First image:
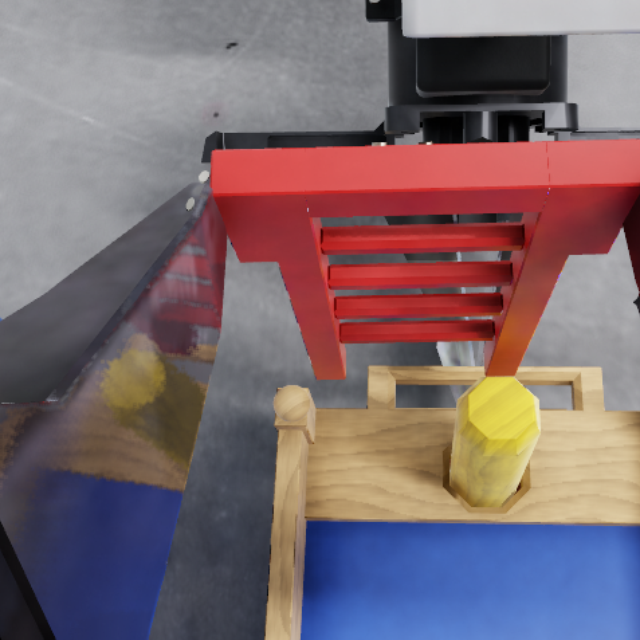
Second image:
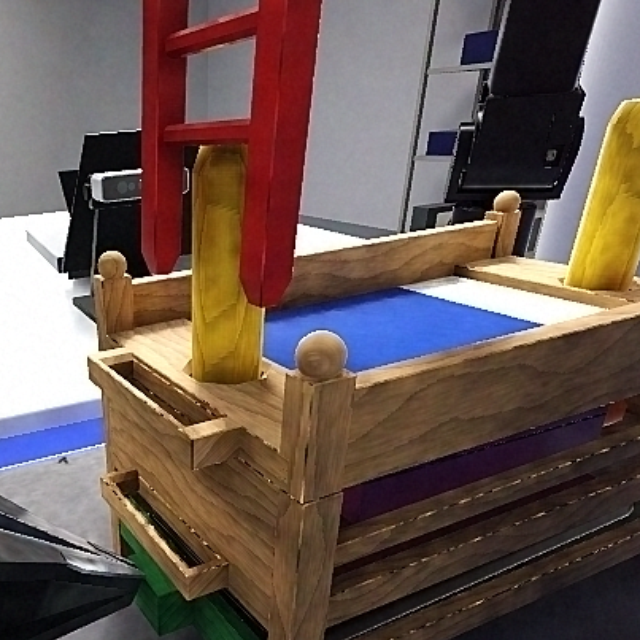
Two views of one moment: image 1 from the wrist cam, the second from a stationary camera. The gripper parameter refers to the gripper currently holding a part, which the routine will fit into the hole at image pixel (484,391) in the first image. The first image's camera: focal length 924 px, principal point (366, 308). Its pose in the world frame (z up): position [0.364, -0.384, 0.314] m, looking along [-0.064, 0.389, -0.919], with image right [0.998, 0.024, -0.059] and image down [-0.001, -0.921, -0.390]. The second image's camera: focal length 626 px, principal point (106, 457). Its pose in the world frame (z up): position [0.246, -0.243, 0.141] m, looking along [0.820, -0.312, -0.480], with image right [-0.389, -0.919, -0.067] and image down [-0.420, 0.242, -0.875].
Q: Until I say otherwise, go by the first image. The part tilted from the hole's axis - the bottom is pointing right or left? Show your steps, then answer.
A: Bottom at (414, 369)
50 mm back along its center line: (418, 297)
If it were straight, that would be at (411, 281)
The difference has a component of 8.5 px right
At about 5.37 px/mm, that's 8.5 / 5.37 = 1.6 mm
Its back end leans asin(1.6 / 50) = 2° that way, so its bottom points left
Answer: Left

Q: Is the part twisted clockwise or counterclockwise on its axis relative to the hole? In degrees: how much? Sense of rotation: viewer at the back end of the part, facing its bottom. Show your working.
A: Across its bottom, its midline runs from (322, 371) to (507, 367)
Matched to the hole, that would run from (322, 368) to (507, 370)
So it's rolled about 2° counterclockwise
Answer: 2° counterclockwise

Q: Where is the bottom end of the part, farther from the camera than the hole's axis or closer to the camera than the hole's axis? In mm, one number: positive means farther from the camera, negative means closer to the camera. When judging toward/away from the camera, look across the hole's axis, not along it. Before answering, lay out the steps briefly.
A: The first image: bottom at (414, 369), hole at (484, 391)
The second image: bottom at (205, 287), hole at (155, 384)
Let g be the gap along the axis, d the offset away from the first image's camera, and s the offset to the right in the first image
s ≈ -17.7 mm
In the first image it looks 1.9 mm out along the axis: 0.31 g + 0.94 d + 0.11 s = 1.9
In the second image it looks 19.8 mm out along the axis: 0.93 g - 0.14 d + 0.35 s = 19.8
Solving: g = 27.2 mm, d = -4.9 mm
Answer: -4.9

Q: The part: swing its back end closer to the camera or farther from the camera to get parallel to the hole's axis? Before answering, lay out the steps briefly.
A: Bottom at (414, 369)
50 mm back along its center line: (418, 297)
If it were straight, that would be at (411, 281)
The difference has a component of 15.1 px closer to the camera
At about 4.9 px/mm, that's 15.1 / 4.9 = 3.1 mm
Its back end leans asin(3.1 / 50) = 4° that way, so its bottom points farther from the camera
Answer: Farther
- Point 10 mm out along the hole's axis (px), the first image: (486, 379)
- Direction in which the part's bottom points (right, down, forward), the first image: [0.03, 0.33, 0.94]
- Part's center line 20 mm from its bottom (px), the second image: (210, 184)
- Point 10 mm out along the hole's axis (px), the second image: (154, 346)
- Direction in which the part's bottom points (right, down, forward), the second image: [0.02, 0.90, 0.44]
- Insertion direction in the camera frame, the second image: [0.07, 0.87, 0.48]
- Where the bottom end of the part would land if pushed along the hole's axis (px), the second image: (204, 406)
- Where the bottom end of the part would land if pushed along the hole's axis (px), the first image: (415, 403)

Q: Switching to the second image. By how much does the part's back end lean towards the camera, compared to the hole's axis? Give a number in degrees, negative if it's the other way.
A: -3

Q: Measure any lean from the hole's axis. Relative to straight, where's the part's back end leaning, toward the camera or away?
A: It's leaning away from the camera.

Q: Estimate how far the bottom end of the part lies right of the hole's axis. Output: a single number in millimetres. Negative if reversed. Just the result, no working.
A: 11.7

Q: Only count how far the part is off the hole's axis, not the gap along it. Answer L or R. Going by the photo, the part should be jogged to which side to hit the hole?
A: L
